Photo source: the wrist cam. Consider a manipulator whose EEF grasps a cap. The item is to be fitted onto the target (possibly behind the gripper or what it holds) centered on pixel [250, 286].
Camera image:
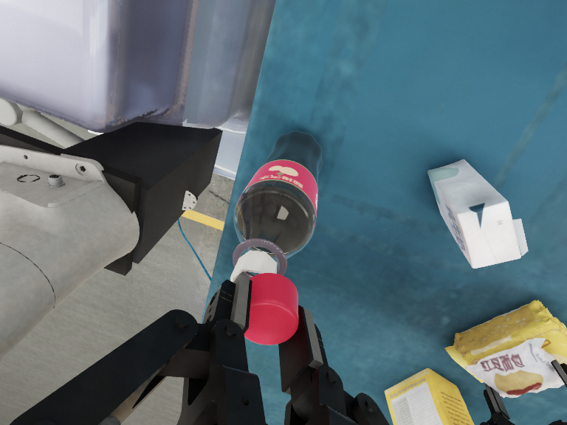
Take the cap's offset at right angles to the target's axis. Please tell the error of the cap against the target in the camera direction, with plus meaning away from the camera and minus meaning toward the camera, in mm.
-4 mm

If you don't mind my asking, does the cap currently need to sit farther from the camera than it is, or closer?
farther

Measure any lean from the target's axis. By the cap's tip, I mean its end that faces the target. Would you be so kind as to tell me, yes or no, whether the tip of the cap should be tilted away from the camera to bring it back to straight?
No

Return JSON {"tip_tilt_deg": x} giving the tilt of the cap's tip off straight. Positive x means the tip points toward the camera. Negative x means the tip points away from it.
{"tip_tilt_deg": -2.4}

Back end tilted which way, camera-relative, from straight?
Toward the camera.

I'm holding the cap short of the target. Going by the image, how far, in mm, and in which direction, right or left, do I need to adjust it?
11 mm, left

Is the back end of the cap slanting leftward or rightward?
It slants rightward.

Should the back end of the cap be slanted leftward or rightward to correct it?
It should be slanted leftward.
